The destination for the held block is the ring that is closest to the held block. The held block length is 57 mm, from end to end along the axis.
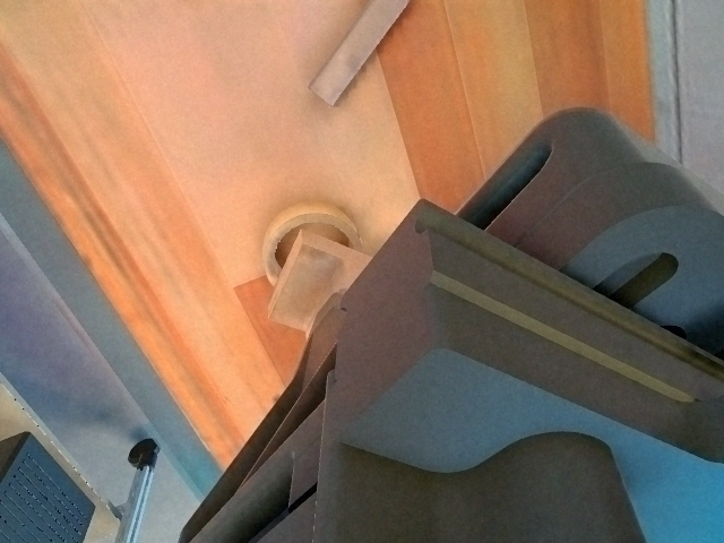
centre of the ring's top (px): (314, 260)
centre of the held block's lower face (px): (321, 278)
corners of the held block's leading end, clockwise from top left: (300, 227), (375, 257), (340, 324), (267, 299)
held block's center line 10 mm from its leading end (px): (323, 290)
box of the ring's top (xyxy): [263, 212, 364, 305]
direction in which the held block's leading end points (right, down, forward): [-0.15, -0.40, 0.90]
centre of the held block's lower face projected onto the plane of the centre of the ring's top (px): (315, 254)
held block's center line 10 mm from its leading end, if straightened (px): (324, 290)
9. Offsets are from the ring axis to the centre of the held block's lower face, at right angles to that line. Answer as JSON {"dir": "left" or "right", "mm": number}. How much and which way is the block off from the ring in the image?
{"dir": "right", "mm": 1.0}
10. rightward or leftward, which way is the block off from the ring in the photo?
rightward
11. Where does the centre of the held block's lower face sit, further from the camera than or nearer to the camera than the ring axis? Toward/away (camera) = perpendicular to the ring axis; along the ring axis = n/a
nearer
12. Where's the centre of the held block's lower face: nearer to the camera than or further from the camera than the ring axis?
nearer
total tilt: 1°
